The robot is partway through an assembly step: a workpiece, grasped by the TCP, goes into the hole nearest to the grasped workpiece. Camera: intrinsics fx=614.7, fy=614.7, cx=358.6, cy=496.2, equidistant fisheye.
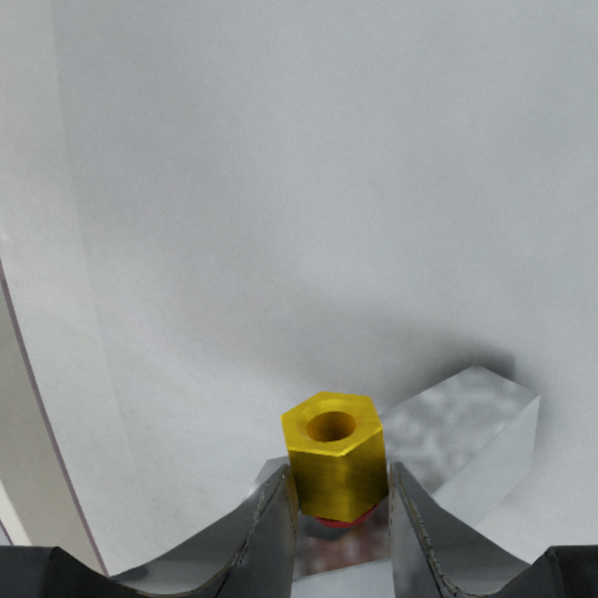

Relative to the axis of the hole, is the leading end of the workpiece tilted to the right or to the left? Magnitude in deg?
0.8° right
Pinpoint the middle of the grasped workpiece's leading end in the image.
(343, 502)
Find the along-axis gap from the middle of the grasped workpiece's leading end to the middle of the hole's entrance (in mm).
2.8
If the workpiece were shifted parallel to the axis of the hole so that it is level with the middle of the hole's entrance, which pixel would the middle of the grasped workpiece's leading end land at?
(344, 509)
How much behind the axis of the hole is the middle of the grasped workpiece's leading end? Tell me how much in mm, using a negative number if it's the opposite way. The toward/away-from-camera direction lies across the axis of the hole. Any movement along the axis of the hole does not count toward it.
-3.4
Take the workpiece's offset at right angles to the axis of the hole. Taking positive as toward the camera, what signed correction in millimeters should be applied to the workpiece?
-3.4 mm
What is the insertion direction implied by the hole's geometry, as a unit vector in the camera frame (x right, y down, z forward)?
[0.08, 0.71, 0.70]
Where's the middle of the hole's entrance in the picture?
(324, 503)
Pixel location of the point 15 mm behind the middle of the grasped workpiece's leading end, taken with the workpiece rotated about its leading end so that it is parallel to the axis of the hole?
(337, 458)
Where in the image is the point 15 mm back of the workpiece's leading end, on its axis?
(336, 459)
